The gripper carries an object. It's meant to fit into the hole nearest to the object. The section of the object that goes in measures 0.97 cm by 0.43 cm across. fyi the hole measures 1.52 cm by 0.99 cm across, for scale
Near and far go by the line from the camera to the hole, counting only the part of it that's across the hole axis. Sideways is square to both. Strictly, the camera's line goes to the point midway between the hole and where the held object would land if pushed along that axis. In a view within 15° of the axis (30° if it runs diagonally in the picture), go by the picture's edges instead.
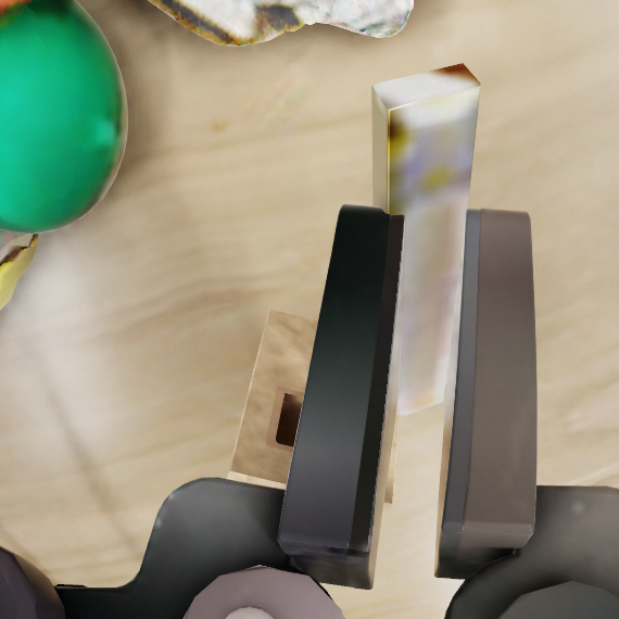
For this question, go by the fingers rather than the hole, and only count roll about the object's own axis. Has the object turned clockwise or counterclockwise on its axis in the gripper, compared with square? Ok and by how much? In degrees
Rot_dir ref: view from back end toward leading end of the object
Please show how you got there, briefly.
Across its leading end, its midline runs from (380,411) to (438,394)
Square in the fingers, that would run from (379,401) to (440,404)
So it's rolled about 25° counterclockwise
Answer: 25 deg counterclockwise
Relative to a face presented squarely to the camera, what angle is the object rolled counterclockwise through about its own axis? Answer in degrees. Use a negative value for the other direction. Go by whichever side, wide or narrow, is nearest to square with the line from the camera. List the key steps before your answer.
Across its leading end, its midline runs from (380,411) to (438,394)
Square to the camera, that would run from (379,401) to (440,404)
So it's rolled about 23° counterclockwise
Answer: 23
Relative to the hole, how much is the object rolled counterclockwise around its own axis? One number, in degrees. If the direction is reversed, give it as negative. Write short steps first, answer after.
Across its leading end, its midline runs from (380,411) to (438,394)
Matched to the hole, that would run from (379,401) to (440,404)
So it's rolled about 24° counterclockwise
Answer: 24
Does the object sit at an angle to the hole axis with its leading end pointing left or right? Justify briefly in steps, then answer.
Leading end at (410,403)
50 mm back along its center line: (419,145)
If it were straight, that would be at (543,159)
The difference has a component of 118.9 px left
At about 9.91 px/mm, that's 118.9 / 9.91 = 12.0 mm
Its back end leans asin(12.0 / 50) = 14° that way, so its leading end points right
Answer: right
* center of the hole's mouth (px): (325,427)
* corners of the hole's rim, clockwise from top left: (284,392), (372,411), (367,461), (274,442)
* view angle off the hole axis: 29 deg
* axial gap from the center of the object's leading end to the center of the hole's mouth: 13.3 mm
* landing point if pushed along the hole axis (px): (388,439)
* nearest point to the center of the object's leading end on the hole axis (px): (341,389)
